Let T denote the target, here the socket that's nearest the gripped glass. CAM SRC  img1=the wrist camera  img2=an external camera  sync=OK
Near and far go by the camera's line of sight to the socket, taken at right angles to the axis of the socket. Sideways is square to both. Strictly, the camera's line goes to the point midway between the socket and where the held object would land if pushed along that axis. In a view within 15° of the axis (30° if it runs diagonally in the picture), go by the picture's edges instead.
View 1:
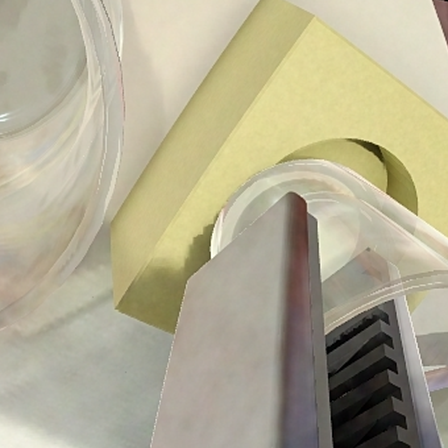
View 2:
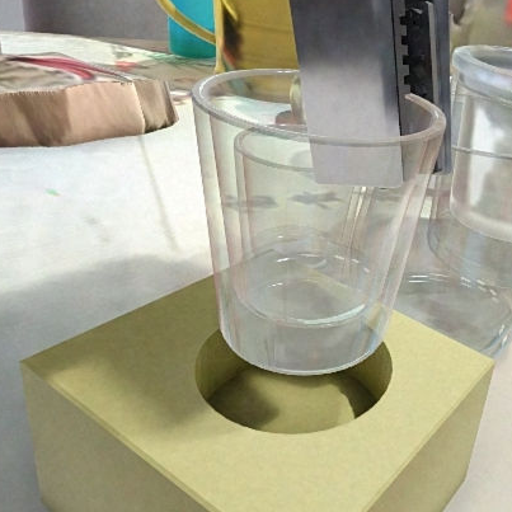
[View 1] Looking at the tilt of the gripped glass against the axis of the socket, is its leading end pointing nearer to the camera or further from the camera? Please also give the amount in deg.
0°
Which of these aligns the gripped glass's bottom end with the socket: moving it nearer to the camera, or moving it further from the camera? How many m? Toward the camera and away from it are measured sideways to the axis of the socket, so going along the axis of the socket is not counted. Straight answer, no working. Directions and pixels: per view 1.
0.005 m further
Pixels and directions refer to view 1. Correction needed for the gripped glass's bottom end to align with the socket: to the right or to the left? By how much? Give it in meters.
0.008 m right
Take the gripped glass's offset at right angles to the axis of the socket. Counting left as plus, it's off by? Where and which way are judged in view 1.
8 mm
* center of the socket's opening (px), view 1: (332, 228)
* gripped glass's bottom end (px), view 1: (297, 238)
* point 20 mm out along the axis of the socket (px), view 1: (366, 275)
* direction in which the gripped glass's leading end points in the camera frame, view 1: [-0.35, -0.39, 0.85]
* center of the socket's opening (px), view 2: (298, 360)
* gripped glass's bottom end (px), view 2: (306, 323)
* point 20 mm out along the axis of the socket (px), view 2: (304, 285)
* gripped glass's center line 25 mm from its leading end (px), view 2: (314, 229)
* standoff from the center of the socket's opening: 0.003 m
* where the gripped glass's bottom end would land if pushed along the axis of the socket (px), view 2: (305, 335)
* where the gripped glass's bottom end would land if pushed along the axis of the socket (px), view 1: (293, 231)
